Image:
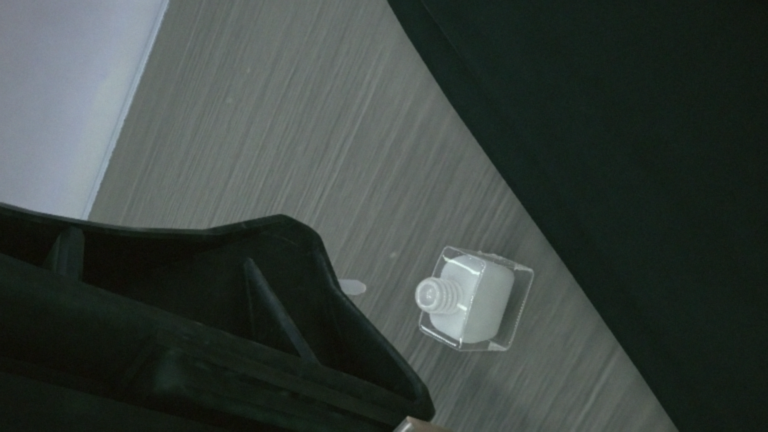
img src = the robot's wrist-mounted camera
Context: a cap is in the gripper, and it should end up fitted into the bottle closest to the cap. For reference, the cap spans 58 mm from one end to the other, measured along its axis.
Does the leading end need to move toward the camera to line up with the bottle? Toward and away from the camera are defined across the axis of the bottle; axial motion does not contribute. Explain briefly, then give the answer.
Leading end at [363, 288], bottle at [426, 294]
Gap along the axis ≈ 32.6 mm
Pushed straight in, it lands at [433, 294]
Its miss has a component of 7.3 px toward the camera
Scale that way ≈ 2.36 px/mm
Offset = 7.3 / 2.36 = 3.1 mm
Final answer: no

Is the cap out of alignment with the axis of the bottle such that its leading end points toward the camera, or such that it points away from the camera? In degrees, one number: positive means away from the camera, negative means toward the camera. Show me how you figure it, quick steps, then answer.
Leading end at [363, 288]
10 mm back along its center line: [340, 286]
If it were straight, that would be at [338, 285]
The difference has a component of 1.5 px toward the camera
At about 2.42 px/mm, that's 1.5 / 2.42 = 0.6 mm
Its rear end leans asin(0.6 / 10) = 3° that way, so its leading end points away from the camera
Final answer: +3
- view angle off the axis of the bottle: 40°
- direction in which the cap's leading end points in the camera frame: [0.64, 0.14, 0.76]
